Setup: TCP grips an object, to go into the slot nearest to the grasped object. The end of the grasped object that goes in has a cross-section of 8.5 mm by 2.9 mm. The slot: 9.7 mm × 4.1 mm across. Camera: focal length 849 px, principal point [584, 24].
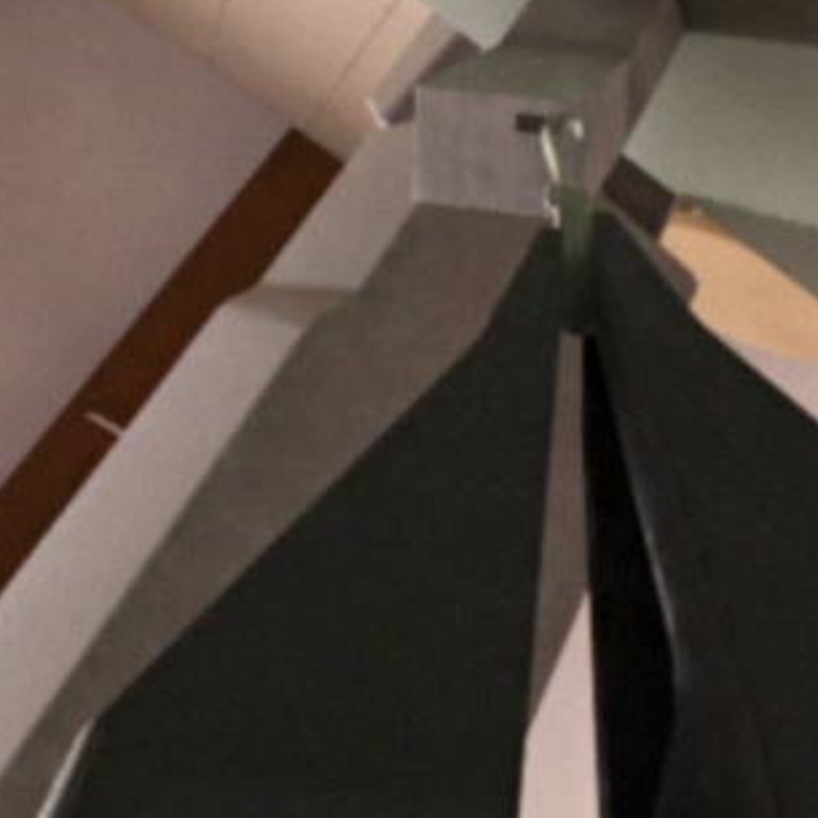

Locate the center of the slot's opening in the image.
[537, 124]

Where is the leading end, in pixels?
[565, 118]

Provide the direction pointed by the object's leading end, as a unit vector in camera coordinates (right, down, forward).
[-0.04, -0.18, 0.98]

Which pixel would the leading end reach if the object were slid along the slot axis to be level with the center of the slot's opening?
[567, 115]

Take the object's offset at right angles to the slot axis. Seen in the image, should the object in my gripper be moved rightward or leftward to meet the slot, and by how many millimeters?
Leftward, 6.3 mm

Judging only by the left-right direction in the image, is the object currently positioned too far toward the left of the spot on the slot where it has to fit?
No

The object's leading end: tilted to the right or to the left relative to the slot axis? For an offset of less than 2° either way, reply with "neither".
left

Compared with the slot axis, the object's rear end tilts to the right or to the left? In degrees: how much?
right, 15°

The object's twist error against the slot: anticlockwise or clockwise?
The twist error is clockwise.

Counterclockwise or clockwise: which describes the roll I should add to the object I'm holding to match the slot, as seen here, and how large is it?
Counterclockwise, 7°.

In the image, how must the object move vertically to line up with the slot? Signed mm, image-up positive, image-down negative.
-2.2 mm

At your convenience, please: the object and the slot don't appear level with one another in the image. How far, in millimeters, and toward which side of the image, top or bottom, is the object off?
Toward the top, 2.2 mm
